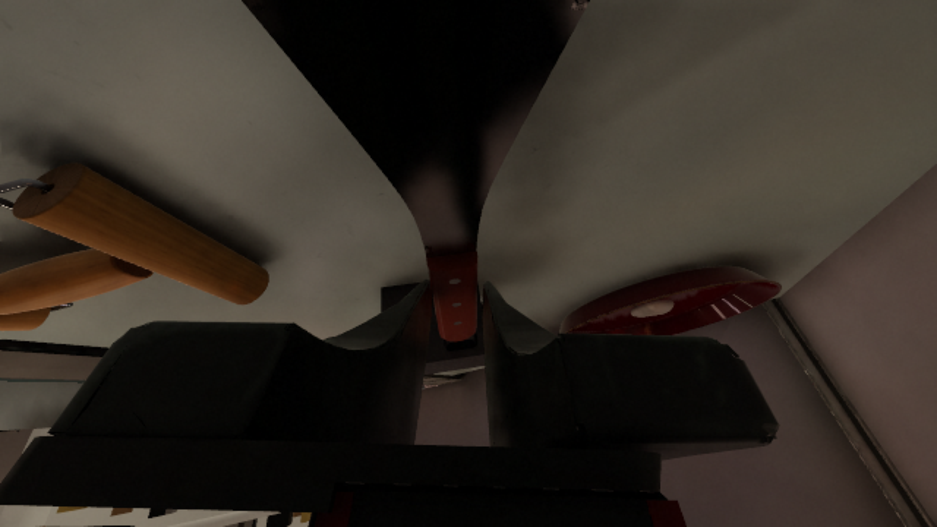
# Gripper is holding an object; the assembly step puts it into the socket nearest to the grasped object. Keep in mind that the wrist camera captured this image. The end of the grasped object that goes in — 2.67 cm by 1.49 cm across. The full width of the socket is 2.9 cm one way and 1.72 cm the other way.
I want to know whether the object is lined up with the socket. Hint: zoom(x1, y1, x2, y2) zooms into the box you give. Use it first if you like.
zoom(380, 230, 530, 380)
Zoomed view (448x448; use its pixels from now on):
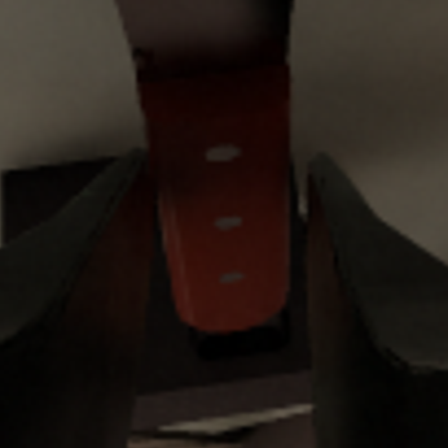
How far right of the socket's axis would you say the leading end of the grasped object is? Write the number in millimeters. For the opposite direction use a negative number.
-1.3
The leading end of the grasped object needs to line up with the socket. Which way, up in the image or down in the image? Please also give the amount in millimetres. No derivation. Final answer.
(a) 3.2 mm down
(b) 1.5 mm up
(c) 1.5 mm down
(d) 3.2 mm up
d
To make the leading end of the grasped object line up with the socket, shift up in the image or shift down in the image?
Up
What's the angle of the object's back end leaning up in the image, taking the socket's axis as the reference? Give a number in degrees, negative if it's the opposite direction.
1
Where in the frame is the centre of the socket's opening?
(239, 326)
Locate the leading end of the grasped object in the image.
(231, 302)
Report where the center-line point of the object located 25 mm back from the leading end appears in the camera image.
(228, 270)
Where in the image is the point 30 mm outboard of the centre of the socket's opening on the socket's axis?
(237, 297)
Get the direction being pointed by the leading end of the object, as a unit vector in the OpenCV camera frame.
[-0.01, 0.49, 0.87]
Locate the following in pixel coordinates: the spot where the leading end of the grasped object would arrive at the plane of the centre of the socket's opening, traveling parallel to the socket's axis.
(235, 337)
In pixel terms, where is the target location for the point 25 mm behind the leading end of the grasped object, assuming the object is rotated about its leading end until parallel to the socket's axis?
(227, 271)
